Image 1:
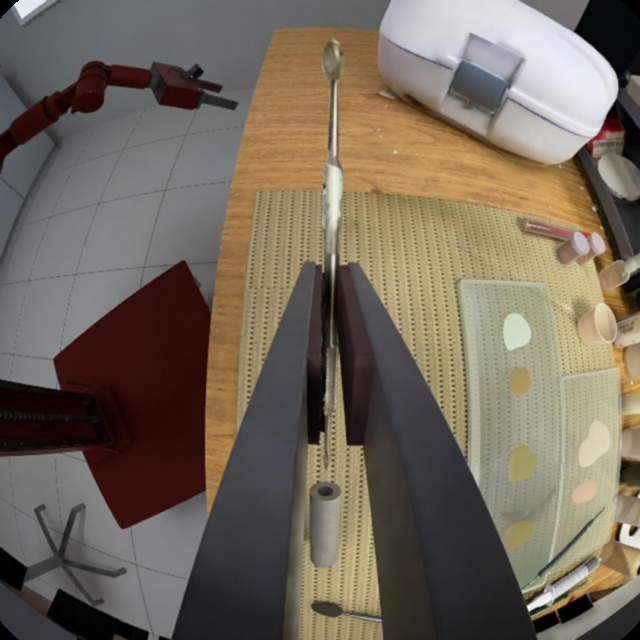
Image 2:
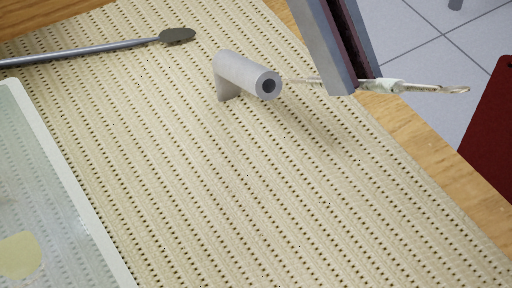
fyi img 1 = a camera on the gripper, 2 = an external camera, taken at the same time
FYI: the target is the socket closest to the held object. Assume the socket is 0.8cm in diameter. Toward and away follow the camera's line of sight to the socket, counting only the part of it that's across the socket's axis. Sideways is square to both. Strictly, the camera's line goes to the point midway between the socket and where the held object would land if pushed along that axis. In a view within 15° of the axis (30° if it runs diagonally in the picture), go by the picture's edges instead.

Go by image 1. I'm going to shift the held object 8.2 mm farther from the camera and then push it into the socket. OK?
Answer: Not yet. Swing the held object's rear end 12° farther from the camera, pivoting on its leading end. Then make that move, and guide it straight in.
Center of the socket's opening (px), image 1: [325, 491]
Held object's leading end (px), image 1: [325, 470]
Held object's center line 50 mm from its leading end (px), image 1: [328, 382]
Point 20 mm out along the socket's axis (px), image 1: [326, 461]
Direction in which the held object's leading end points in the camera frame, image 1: [-0.01, 0.93, 0.37]
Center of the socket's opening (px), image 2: [268, 85]
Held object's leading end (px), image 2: [281, 80]
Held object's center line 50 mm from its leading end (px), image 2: [322, 82]
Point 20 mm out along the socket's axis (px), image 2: [285, 94]
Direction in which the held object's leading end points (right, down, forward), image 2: [-0.34, -0.09, 0.94]
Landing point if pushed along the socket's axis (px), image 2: [264, 71]
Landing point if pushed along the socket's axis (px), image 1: [325, 501]
